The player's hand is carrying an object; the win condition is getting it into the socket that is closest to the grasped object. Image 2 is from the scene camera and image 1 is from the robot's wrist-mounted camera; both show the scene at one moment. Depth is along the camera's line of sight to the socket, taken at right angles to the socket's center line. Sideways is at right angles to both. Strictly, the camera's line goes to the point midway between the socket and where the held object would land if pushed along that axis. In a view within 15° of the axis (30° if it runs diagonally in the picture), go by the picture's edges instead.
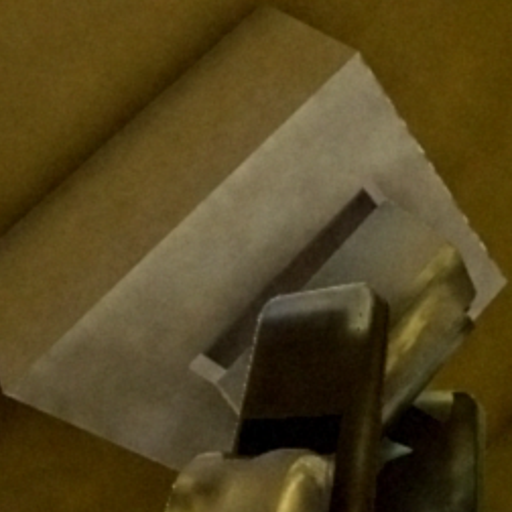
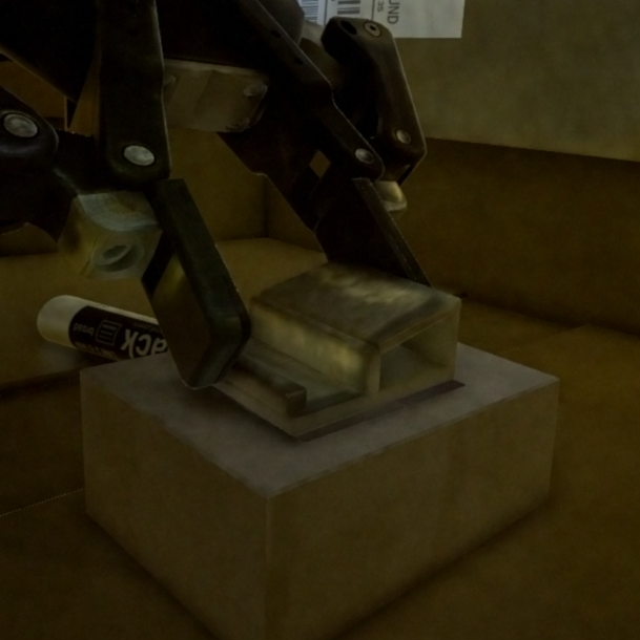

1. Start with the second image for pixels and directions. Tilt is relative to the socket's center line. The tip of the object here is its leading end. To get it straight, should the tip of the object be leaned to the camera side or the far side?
Lean it 2° to the camera side.
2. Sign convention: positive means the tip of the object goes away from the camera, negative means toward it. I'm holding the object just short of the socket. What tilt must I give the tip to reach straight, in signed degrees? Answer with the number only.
-2
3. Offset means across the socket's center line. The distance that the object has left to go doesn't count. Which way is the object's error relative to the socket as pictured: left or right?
Left
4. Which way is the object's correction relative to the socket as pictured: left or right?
Right
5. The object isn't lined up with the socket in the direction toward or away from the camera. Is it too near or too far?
Too near
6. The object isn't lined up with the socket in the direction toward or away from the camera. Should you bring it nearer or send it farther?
Farther
